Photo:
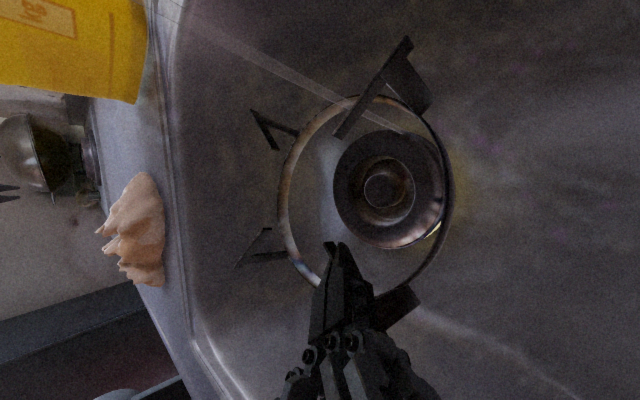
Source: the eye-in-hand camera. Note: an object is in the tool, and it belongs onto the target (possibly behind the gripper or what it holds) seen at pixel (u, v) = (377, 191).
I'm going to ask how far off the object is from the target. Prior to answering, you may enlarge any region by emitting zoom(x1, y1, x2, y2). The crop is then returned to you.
zoom(220, 40, 520, 340)
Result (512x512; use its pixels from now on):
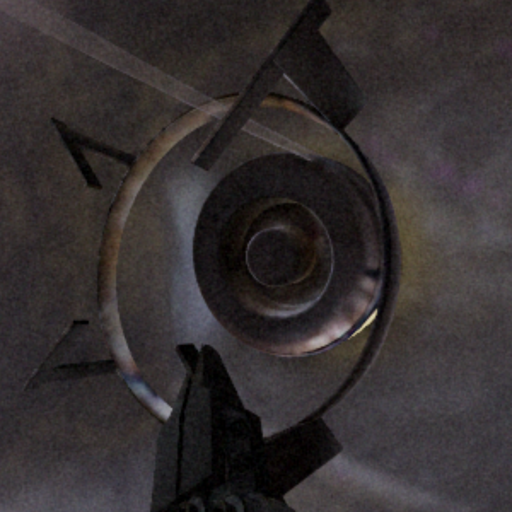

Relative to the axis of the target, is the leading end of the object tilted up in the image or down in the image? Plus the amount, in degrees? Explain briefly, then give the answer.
Leading end at [215, 267]
50 mm back along its center line: [153, 257]
If it were straight, that would be at [153, 280]
The difference has a component of 22.0 px up in the image
At about 2.11 px/mm, that's 22.0 / 2.11 = 10.4 mm
Its back end leans asin(10.4 / 50) = 12° that way, so its leading end points down in the image
Answer: down, 12 deg

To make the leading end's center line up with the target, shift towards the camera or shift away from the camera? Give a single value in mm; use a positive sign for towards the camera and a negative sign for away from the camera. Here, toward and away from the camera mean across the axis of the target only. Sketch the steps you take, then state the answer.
Leading end at [215, 267], target at [268, 258]
Gap along the axis ≈ 64.1 mm
Pushed straight on, it lands at [269, 257]
Its miss has a component of 0.4 px towards the camera
Scale that way ≈ 1.31 px/mm
Offset = 0.4 / 1.31 = 0.3 mm
Answer: -0.3
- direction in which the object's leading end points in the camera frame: [0.68, 0.09, 0.73]
